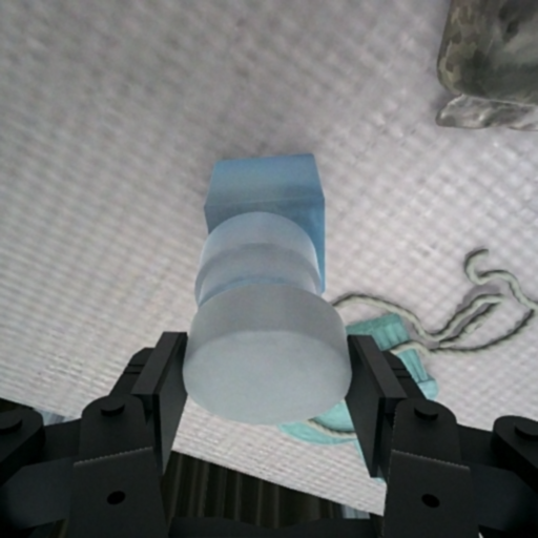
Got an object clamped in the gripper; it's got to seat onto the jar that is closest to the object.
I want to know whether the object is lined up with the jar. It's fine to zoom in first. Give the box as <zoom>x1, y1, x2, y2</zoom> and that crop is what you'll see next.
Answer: <zoom>190, 190, 430, 430</zoom>
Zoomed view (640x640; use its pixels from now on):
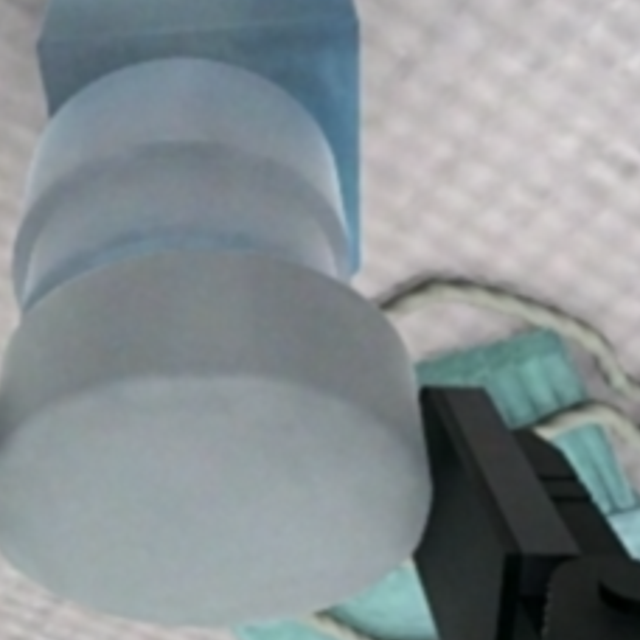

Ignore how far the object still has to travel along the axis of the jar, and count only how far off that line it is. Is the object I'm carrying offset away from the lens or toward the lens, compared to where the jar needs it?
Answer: It's offset toward the lens.

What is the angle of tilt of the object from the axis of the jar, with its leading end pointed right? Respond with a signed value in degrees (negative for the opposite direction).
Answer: 1.2

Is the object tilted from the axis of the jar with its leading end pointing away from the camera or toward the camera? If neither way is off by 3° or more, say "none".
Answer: Toward

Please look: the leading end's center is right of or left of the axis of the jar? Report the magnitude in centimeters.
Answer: 0.32 cm right

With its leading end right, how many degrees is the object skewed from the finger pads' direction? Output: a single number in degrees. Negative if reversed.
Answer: 0.6

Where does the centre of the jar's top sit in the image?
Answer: (181, 357)

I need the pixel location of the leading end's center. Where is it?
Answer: (206, 390)

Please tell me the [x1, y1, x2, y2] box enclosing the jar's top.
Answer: [18, 226, 344, 468]

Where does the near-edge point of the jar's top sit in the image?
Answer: (180, 222)

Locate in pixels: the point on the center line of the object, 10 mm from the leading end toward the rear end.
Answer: (205, 459)

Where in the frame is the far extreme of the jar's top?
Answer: (182, 471)

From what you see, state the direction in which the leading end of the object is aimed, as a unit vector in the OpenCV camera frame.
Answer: [0.01, -0.68, 0.73]

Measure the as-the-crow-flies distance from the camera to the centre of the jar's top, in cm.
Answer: 16.0 cm

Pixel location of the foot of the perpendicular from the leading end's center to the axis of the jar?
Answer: (181, 437)

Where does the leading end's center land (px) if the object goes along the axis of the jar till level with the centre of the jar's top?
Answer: (205, 312)

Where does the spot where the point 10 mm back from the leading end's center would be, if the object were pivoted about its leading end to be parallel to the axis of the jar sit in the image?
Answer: (207, 452)

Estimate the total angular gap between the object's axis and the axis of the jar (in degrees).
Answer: 7.3
